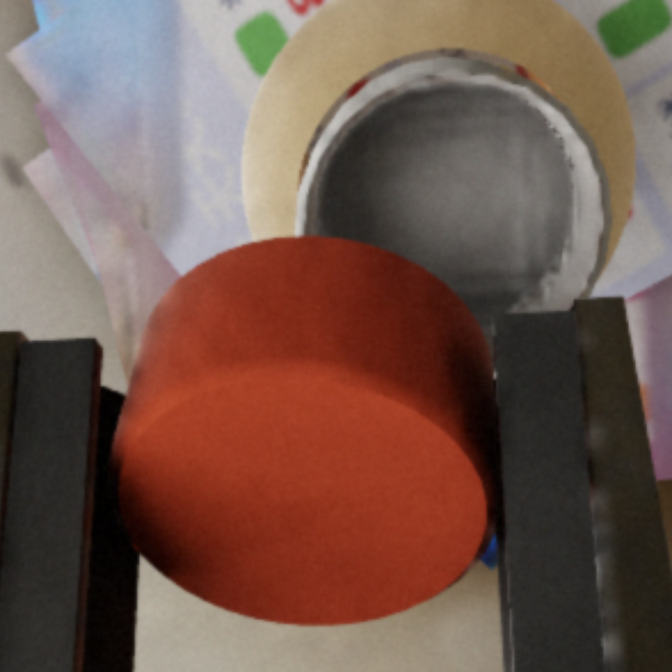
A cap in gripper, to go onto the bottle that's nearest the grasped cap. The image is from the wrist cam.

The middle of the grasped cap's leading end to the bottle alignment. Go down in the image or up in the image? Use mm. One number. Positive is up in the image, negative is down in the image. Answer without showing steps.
+16.3
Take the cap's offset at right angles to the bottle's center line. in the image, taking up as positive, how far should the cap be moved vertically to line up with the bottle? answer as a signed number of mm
+16.3 mm
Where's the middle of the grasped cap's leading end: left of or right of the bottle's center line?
Left
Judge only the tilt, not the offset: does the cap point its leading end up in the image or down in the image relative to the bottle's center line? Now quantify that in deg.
Up, 24°
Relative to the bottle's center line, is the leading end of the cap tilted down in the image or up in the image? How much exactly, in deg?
Up, 24°
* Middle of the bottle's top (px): (452, 228)
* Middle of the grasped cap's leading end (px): (314, 383)
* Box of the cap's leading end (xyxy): [139, 237, 493, 502]
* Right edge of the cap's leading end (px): (492, 389)
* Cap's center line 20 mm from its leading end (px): (300, 516)
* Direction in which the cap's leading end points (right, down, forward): [0.08, -0.70, 0.71]
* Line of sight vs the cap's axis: 42°
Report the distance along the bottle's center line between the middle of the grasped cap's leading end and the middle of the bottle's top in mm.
Unclear from nearly end-on: probably 4 to 18 mm. A look from the side would help.
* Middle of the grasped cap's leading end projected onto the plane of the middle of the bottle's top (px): (318, 362)
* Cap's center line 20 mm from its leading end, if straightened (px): (303, 446)
